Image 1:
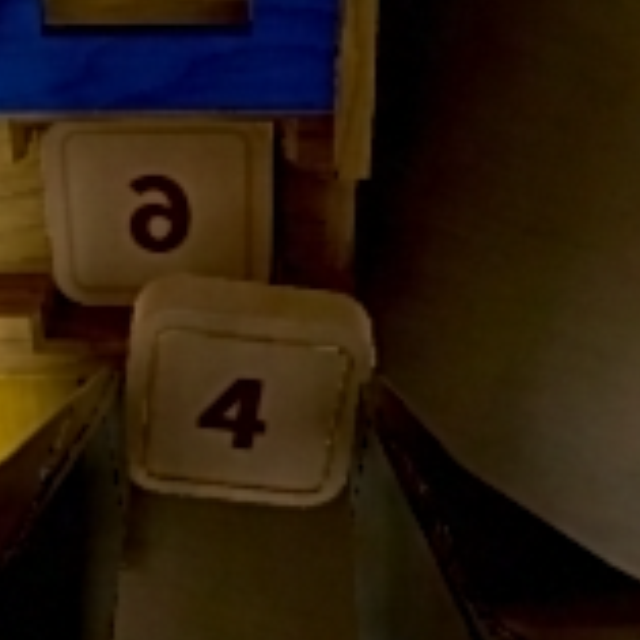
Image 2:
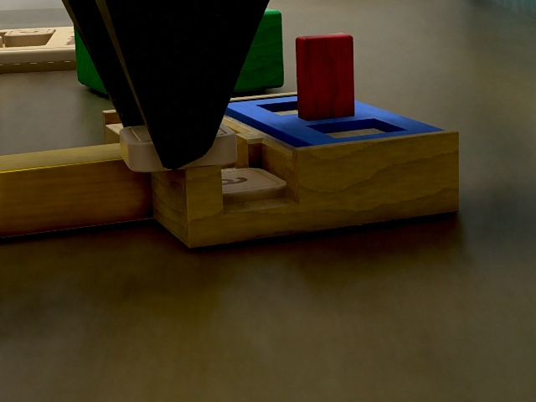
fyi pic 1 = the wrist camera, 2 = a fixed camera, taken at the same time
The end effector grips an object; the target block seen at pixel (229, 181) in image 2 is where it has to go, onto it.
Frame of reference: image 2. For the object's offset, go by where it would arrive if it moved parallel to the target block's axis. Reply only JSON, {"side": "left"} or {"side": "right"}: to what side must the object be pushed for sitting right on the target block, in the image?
{"side": "right"}
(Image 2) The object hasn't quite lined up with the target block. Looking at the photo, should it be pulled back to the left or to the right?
It should be pulled back to the right.
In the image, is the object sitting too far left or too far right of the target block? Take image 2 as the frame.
Left
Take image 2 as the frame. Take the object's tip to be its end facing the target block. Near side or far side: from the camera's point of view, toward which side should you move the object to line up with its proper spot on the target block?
Far side
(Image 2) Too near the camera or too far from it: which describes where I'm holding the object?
Too near the camera.
